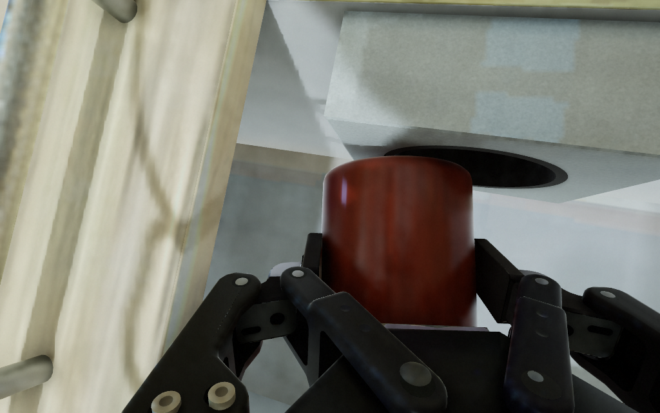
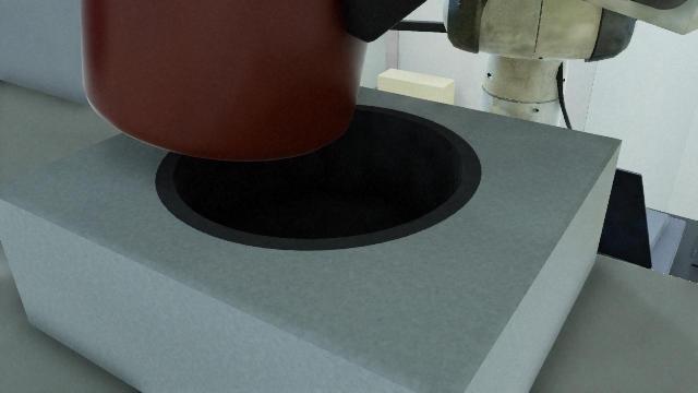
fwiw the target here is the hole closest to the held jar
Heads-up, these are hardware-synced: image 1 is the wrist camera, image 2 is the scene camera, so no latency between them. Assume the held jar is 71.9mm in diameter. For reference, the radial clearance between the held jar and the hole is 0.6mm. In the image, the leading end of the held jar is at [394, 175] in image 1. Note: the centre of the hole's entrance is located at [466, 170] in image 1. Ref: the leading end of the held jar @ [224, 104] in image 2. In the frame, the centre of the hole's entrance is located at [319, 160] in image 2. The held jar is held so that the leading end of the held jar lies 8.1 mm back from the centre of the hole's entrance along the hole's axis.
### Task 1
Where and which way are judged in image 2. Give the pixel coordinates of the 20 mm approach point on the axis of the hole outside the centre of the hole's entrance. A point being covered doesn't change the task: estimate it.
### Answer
[316, 85]
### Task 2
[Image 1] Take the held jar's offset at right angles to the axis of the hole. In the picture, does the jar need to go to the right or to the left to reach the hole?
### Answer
It needs to go to the right.
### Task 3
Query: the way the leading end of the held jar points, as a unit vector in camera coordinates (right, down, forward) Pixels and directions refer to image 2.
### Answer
[-0.18, 0.84, 0.51]
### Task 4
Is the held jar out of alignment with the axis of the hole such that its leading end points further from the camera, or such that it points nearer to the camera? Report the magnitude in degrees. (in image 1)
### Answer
further, 4.4 deg
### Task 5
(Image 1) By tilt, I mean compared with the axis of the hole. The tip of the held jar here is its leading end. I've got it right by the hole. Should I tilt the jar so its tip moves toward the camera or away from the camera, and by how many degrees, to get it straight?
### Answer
Tip toward the camera, 4.4°
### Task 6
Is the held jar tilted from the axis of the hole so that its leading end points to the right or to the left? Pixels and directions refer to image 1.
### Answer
left
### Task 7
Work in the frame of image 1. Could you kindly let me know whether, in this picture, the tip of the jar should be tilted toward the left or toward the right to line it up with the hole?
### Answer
The tip should be tilted toward the right.
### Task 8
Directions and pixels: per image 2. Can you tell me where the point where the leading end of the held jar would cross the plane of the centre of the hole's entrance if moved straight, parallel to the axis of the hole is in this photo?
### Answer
[227, 130]
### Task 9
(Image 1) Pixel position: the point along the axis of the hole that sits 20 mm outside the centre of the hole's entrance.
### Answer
[459, 210]
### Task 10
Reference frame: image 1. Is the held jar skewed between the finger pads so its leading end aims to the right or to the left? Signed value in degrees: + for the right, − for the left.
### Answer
-0.1
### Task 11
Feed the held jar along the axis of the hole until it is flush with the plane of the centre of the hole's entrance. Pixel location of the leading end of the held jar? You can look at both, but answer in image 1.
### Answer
[397, 160]
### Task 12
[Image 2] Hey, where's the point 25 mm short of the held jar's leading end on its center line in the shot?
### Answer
[231, 14]
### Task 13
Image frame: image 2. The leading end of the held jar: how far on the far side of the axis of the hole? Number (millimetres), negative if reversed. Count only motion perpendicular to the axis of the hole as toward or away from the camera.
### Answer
23.4
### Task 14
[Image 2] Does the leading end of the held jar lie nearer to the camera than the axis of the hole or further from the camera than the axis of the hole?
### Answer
further
